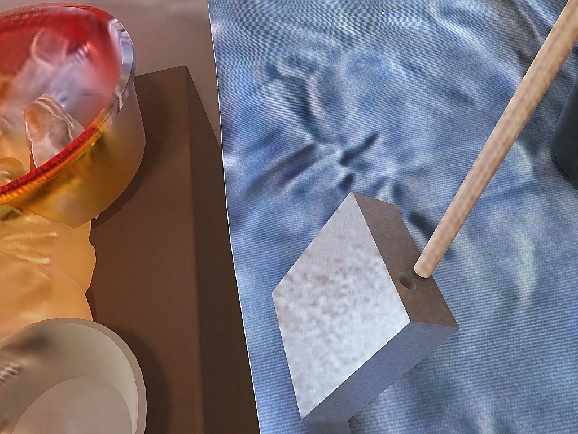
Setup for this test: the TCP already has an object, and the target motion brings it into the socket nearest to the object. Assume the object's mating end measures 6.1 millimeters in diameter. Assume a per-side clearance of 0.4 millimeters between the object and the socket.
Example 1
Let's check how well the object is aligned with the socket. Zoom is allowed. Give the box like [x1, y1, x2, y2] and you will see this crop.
[340, 180, 480, 320]
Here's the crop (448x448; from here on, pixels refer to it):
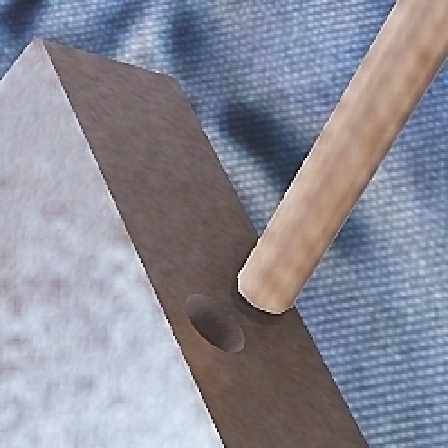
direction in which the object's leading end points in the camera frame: [-0.35, 0.83, 0.43]
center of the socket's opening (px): (215, 322)

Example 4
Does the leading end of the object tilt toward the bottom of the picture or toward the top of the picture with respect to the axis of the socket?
down

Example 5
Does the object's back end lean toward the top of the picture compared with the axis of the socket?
yes

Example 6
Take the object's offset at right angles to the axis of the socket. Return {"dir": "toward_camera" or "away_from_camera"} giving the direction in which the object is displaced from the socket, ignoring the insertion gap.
{"dir": "away_from_camera"}

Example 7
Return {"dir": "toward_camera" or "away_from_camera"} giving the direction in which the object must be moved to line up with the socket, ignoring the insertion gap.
{"dir": "toward_camera"}
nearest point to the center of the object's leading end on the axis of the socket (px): (235, 302)
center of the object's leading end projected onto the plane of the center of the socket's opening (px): (238, 321)
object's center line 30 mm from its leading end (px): (420, 32)
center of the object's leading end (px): (259, 301)
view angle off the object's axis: 65.5 deg
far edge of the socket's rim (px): (228, 310)
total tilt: 13.6 deg
